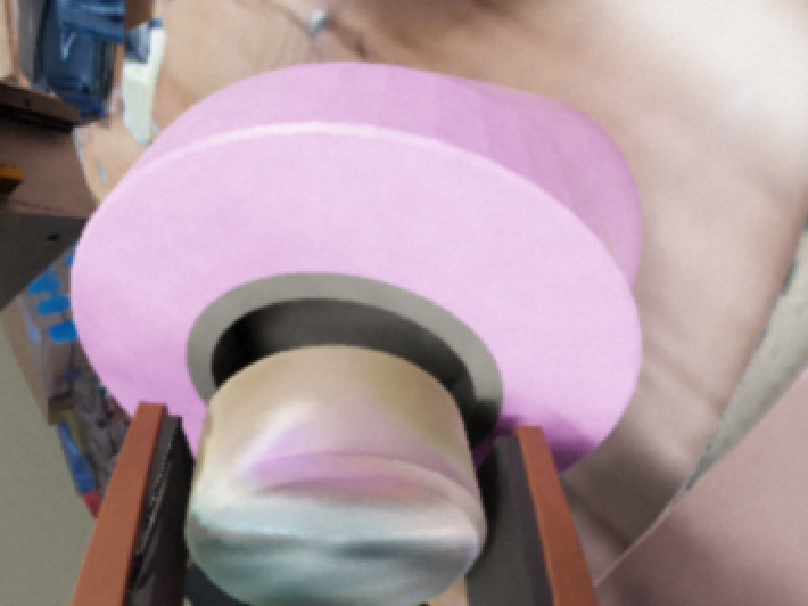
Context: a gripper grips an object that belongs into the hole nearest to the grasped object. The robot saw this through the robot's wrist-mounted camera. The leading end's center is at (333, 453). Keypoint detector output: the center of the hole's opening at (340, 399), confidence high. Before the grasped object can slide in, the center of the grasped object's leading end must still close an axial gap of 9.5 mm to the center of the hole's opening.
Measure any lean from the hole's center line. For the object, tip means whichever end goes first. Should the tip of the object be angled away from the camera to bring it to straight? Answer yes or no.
no

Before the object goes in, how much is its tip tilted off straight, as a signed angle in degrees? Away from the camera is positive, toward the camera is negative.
+12°

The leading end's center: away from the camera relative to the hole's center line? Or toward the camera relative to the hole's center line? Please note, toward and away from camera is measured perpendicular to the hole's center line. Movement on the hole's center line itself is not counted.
Away

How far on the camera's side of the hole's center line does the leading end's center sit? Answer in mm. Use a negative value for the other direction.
-3.4

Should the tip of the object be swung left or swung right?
It should be swung right.

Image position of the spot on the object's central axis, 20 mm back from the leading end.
(335, 549)

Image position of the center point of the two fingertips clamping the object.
(337, 468)

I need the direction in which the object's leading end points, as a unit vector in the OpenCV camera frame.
[-0.03, -0.52, 0.85]

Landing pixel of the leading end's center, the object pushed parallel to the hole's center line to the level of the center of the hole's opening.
(341, 410)

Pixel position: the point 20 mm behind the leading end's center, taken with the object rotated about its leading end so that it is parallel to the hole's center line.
(313, 558)
